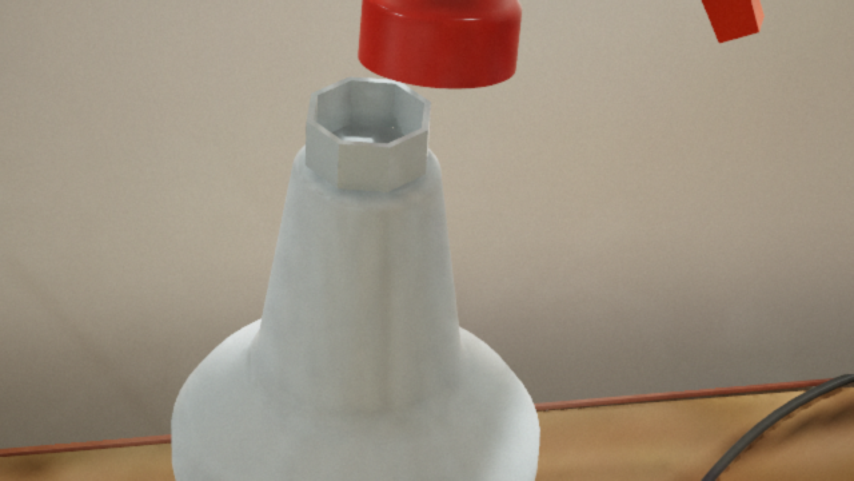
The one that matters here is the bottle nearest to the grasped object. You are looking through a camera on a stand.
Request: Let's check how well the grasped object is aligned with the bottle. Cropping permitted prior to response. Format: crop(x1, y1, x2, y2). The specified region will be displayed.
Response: crop(290, 0, 710, 420)
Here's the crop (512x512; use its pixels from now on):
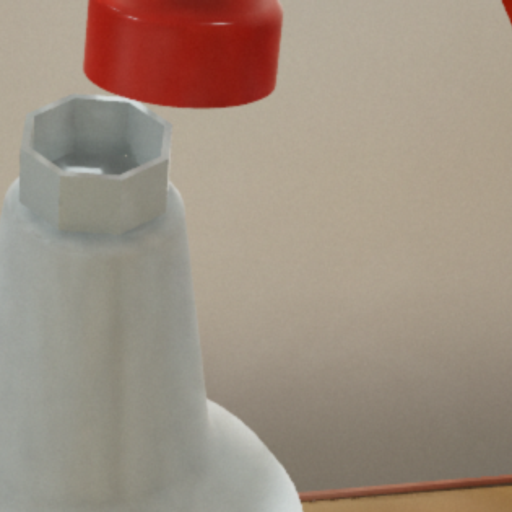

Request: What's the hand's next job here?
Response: Tilt the grasped object's back end 14 degrees towards the camera, pivoting on its leading end. Shift the grasped object 0.0137 m left and 0.0035 m away from the camera. Then push it straight on.
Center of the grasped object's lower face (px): (179, 75)
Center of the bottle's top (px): (96, 136)
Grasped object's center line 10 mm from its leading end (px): (184, 19)
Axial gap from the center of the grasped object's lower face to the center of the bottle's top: 0.0156 m
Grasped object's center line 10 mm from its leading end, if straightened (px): (182, 25)
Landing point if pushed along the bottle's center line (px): (175, 151)
